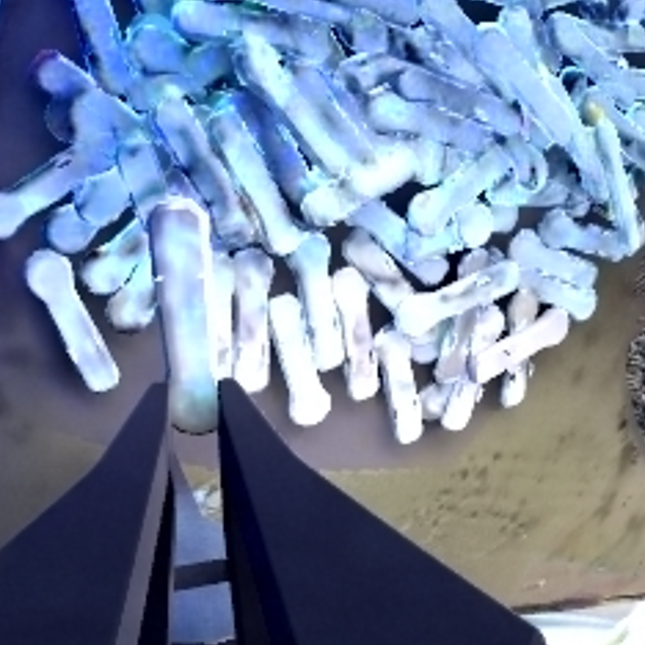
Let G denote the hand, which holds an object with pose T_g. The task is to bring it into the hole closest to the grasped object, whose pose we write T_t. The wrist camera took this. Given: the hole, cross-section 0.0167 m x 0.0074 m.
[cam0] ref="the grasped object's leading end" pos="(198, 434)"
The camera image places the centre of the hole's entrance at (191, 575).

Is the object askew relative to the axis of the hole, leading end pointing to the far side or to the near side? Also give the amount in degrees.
0.8° to the near side
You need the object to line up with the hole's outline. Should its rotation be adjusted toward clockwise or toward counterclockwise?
It should be adjusted toward counterclockwise.
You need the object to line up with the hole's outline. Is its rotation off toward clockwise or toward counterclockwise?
It's off toward clockwise.
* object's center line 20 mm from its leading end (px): (187, 327)
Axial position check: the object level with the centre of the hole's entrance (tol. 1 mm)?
no
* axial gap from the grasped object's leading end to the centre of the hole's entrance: 32.1 mm
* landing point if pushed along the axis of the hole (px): (212, 572)
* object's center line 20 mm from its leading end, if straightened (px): (188, 327)
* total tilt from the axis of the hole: 0.9°
